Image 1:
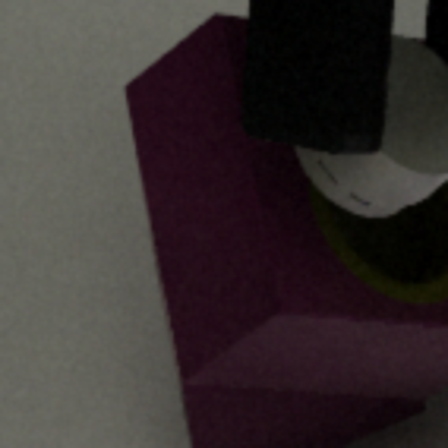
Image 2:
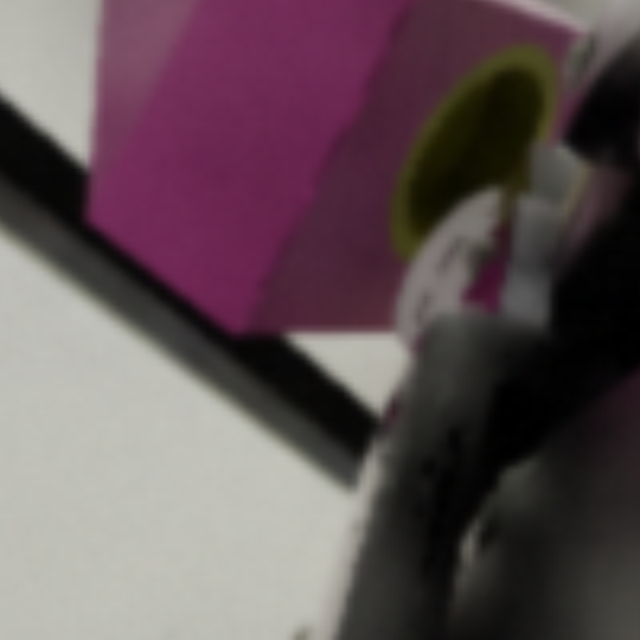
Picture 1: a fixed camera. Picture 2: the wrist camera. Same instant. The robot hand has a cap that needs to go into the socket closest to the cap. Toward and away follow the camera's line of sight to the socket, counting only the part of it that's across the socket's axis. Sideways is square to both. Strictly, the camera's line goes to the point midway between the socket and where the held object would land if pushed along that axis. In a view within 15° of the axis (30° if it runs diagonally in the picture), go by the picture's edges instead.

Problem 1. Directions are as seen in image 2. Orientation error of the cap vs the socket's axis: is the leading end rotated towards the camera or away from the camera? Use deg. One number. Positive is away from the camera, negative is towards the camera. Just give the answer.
+1
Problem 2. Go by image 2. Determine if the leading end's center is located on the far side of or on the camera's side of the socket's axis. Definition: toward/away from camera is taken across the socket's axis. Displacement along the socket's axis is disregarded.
camera's side
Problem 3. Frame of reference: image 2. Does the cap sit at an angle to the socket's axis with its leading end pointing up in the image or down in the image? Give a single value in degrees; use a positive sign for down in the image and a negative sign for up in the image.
+1
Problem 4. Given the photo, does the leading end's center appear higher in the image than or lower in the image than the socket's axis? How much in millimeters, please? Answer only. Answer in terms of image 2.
lower, 12 mm
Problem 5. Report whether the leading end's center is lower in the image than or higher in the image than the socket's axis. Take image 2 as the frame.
lower
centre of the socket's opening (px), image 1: (395, 207)
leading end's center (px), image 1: (353, 148)
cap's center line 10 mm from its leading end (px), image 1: (397, 115)
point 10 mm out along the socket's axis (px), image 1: (437, 176)
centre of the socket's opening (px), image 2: (478, 157)
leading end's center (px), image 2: (459, 271)
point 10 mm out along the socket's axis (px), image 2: (545, 200)
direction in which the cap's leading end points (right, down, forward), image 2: [-0.77, -0.44, 0.46]
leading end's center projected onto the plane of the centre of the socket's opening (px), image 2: (413, 239)
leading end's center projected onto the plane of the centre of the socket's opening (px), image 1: (324, 170)
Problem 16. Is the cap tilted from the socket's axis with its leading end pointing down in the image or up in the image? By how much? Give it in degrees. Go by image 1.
0°
